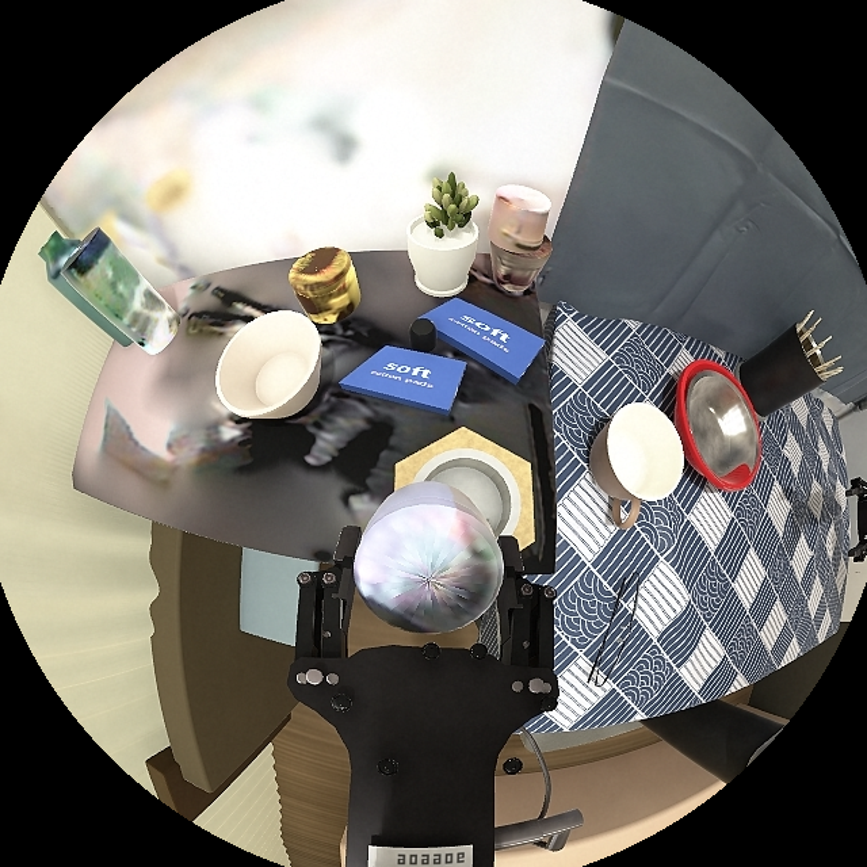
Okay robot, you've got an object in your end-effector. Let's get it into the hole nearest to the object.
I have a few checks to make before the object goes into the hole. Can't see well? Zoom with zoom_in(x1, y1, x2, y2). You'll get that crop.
zoom_in(260, 350, 580, 670)
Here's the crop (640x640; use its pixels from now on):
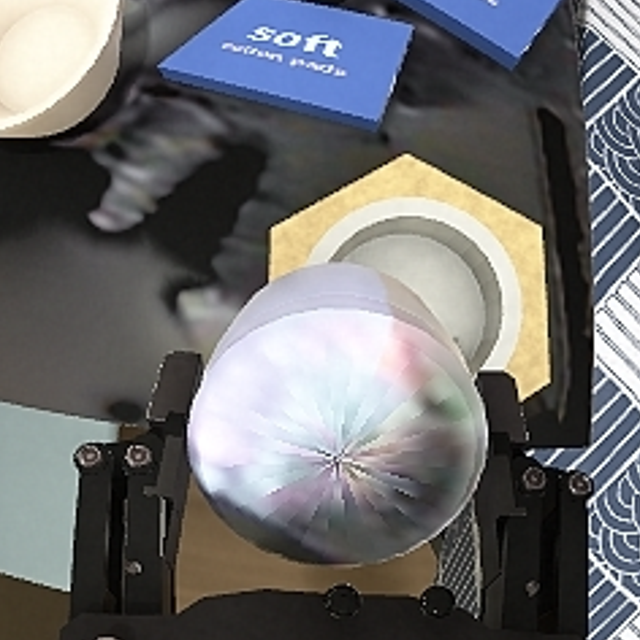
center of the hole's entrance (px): x=410, y=307
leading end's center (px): x=336, y=371
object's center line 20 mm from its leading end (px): x=336, y=400
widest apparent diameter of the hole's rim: 188 px
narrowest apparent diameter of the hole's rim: 184 px
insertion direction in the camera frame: [0.00, 0.31, 0.95]
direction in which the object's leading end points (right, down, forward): [-0.02, -0.03, 1.00]
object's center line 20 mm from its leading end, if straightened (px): x=334, y=372
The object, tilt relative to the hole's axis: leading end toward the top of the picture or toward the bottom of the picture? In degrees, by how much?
up, 20°
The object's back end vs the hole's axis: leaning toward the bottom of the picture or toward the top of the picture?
down
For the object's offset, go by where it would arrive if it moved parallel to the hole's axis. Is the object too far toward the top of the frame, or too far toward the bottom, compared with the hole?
Too far toward the bottom
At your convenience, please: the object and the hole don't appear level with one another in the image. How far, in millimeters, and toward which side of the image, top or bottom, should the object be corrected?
Toward the top, 21 mm
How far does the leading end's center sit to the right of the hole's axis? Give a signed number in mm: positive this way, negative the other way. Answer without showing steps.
-24
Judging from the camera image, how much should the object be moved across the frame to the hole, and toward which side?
24 mm toward the right
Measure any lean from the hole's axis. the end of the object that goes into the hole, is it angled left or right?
left
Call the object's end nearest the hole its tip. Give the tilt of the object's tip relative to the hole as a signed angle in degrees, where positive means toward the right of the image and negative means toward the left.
-2°
